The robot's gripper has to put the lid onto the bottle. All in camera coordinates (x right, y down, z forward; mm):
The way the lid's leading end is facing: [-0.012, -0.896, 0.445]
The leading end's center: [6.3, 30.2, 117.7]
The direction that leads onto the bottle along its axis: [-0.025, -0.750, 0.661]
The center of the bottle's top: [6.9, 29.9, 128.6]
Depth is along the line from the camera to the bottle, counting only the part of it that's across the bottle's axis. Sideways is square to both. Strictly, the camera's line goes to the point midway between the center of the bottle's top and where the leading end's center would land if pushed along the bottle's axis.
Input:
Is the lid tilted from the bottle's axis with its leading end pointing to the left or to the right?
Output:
right
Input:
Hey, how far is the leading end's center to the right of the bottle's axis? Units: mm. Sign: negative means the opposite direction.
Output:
-0.3
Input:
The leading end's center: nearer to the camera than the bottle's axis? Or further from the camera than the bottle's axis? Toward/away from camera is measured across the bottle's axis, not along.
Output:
nearer
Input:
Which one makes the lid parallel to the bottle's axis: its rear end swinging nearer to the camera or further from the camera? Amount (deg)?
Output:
nearer, 15°
